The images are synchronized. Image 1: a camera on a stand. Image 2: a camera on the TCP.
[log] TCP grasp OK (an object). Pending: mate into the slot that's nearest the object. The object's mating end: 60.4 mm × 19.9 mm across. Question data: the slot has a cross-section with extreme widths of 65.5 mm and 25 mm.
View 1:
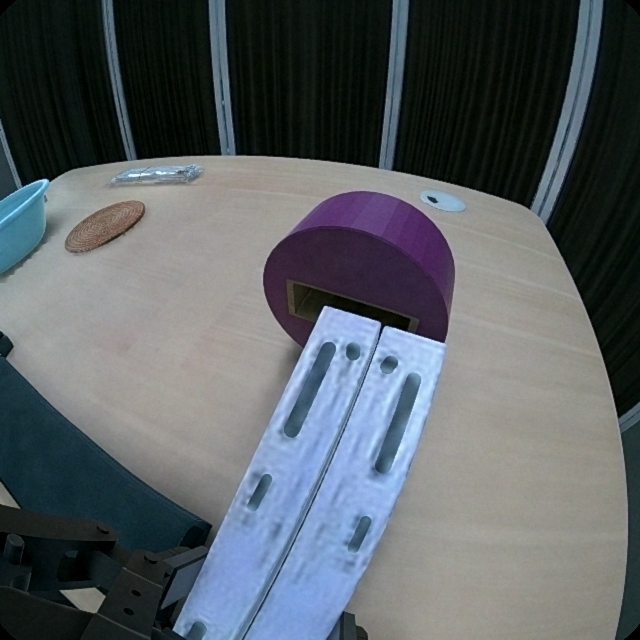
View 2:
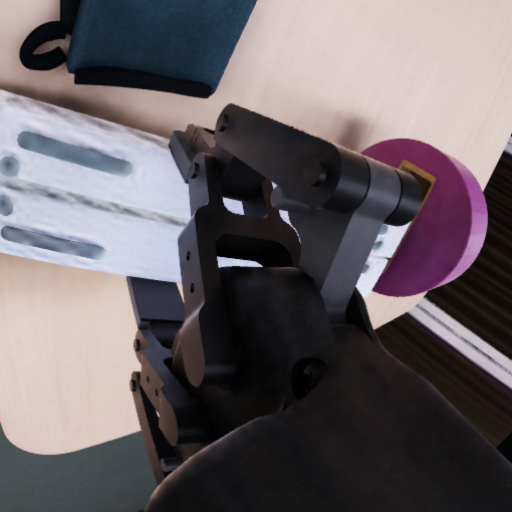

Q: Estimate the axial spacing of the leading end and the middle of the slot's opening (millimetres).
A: 11.0 mm
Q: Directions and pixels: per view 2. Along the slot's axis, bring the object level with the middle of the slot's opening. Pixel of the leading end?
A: (388, 251)
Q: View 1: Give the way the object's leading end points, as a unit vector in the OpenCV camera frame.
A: [0.39, -0.83, 0.40]
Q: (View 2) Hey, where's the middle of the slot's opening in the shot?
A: (393, 217)
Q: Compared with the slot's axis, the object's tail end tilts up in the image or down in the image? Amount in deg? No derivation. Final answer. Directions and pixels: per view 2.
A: up, 9 degrees
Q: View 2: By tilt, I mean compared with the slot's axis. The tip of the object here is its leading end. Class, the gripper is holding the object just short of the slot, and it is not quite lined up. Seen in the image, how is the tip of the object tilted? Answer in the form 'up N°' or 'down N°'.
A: down 9°
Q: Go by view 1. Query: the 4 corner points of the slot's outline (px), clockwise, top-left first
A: (292, 282), (411, 318), (401, 349), (295, 314)
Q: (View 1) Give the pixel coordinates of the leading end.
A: (384, 332)
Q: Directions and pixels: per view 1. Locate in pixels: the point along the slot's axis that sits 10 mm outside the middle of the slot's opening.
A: (341, 328)
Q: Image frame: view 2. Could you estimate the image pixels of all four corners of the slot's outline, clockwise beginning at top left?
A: (402, 165), (432, 182), (385, 268), (358, 248)
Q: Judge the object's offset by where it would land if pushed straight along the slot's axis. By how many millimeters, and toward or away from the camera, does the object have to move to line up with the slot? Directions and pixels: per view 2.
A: 4.6 mm toward the camera.
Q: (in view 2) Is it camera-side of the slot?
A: No.
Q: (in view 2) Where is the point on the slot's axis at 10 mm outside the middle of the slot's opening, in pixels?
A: (387, 216)
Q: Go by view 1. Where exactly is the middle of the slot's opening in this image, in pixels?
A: (348, 316)
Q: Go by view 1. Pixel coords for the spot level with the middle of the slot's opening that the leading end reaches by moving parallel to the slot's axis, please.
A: (389, 317)
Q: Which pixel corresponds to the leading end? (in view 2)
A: (380, 252)
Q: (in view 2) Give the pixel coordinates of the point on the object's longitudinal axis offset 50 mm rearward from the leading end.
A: (321, 242)
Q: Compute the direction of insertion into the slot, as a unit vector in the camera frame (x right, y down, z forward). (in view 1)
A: [0.40, -0.67, 0.62]
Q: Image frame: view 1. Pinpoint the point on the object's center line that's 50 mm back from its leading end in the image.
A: (346, 430)
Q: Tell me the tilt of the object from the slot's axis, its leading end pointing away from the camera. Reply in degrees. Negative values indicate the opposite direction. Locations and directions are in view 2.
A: -13
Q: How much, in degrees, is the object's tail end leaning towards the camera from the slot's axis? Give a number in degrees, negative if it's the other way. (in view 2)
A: -13
